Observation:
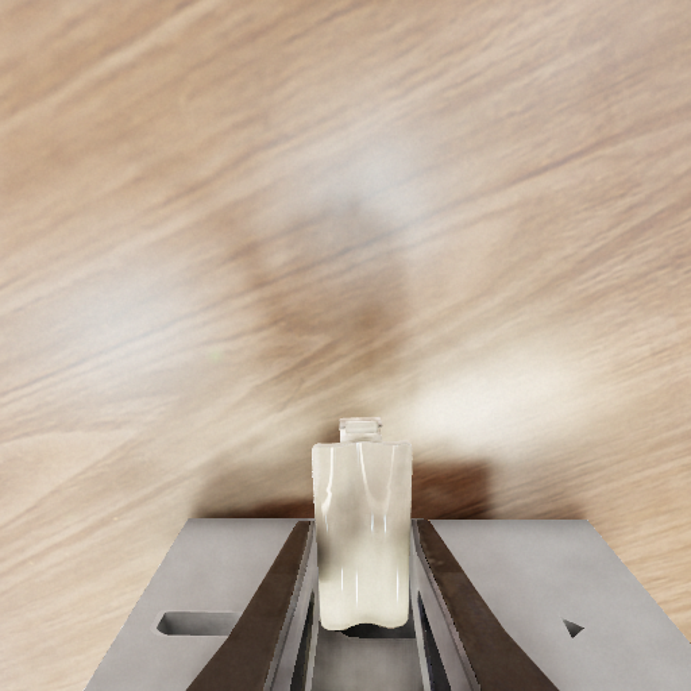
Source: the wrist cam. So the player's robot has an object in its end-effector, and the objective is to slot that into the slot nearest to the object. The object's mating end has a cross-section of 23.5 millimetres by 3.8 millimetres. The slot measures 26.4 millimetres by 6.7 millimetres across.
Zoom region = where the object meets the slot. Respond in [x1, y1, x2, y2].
[210, 361, 540, 691]
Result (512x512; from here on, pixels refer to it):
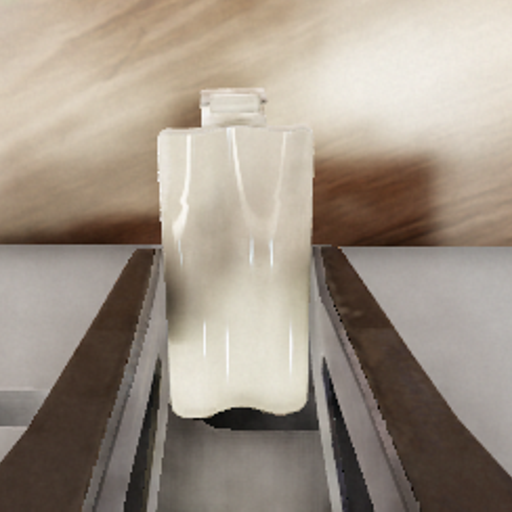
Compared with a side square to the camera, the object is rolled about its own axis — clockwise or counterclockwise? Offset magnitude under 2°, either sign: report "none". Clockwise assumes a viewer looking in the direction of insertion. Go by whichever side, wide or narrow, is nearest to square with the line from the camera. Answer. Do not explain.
Counterclockwise
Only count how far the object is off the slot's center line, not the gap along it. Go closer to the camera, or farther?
Farther.
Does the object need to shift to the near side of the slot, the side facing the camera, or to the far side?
far
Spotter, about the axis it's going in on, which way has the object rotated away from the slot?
Counterclockwise
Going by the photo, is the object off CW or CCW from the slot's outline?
It's off 3.6° CCW.
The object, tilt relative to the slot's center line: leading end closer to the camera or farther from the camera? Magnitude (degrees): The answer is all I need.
Closer, 0.9°
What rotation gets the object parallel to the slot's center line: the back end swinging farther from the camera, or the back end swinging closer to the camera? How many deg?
Closer, 0.9°
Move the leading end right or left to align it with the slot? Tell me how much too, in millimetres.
Right, 5.8 mm
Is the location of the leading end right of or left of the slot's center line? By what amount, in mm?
Left, 5.8 mm
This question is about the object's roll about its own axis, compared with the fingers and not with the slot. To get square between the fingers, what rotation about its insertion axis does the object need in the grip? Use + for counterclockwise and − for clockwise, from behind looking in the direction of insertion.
-2.8°
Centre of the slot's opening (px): x=271, y=410
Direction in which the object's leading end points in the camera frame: [0.02, 0.97, 0.26]
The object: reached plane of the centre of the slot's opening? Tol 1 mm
No
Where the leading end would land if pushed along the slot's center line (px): x=239, y=427
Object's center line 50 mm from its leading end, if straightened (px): x=236, y=167
